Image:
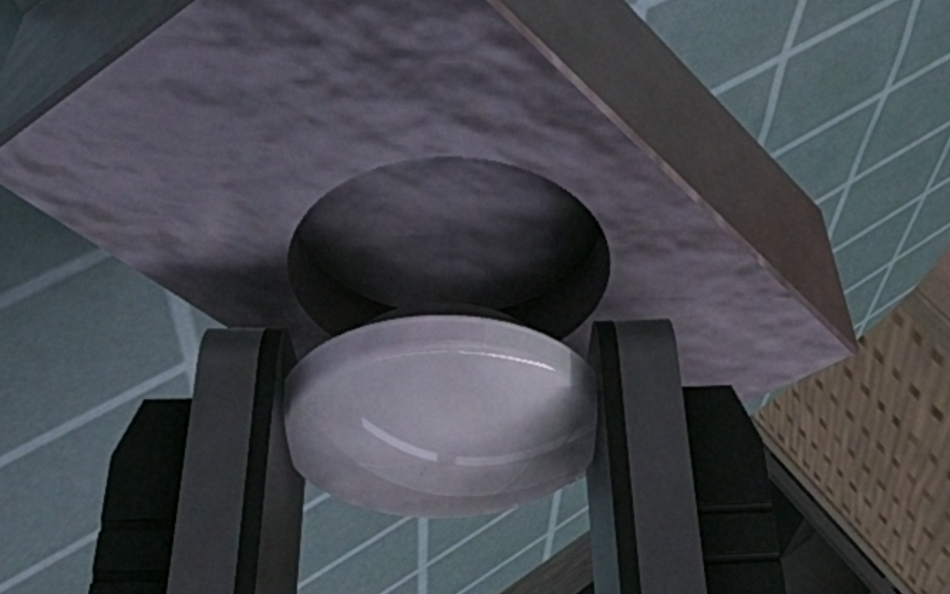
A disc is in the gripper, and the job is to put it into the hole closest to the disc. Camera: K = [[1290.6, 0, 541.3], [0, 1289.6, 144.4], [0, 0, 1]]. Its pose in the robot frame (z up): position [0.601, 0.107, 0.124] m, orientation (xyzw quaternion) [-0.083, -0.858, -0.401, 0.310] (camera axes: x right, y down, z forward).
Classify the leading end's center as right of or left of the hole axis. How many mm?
0.5 mm left
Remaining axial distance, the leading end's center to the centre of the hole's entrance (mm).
6.3 mm
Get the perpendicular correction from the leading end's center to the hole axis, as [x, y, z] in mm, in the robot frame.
[-0.4, -5.8, -0.3]
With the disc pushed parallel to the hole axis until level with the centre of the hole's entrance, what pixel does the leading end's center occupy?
(444, 311)
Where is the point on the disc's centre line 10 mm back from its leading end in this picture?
(442, 459)
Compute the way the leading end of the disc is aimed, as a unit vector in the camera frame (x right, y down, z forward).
[-0.04, -0.72, 0.69]
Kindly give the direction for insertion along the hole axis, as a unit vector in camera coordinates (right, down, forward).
[-0.04, -0.69, 0.73]
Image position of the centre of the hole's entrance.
(450, 272)
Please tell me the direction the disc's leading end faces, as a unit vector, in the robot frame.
[-0.57, 0.04, -0.82]
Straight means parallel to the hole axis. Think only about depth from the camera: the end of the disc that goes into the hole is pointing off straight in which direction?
Toward the camera
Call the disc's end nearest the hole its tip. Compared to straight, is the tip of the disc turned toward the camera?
Yes
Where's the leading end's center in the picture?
(443, 364)
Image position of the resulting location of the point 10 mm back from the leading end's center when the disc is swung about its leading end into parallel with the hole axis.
(442, 456)
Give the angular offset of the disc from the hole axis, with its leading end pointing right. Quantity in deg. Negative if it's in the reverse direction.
0
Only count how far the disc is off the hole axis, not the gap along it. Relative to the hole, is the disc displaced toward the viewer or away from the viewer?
Away from the viewer
